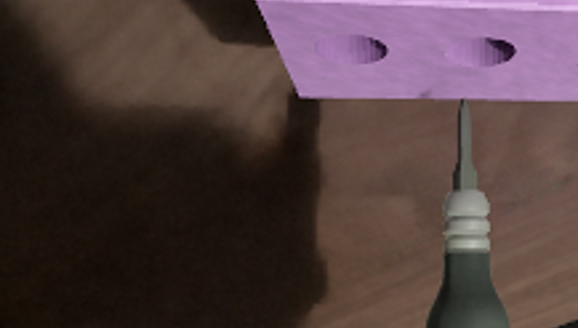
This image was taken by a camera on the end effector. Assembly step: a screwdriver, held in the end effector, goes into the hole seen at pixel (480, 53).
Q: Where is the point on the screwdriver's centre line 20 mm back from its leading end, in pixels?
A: (465, 223)

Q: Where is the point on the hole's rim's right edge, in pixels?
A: (515, 52)

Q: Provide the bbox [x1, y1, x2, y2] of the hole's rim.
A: [445, 38, 515, 67]

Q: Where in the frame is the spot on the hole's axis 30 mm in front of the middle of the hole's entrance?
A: (486, 256)

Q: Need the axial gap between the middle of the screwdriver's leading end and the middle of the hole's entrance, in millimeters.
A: 4.1

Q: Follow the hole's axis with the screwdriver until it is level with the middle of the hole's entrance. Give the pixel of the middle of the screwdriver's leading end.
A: (462, 71)

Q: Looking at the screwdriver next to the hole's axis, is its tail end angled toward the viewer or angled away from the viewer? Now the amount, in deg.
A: 0.2° away

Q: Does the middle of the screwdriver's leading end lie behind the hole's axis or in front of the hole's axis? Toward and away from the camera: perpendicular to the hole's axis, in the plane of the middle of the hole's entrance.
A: behind

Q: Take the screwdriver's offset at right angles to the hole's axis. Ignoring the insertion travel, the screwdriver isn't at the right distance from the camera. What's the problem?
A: It's too far from the camera.
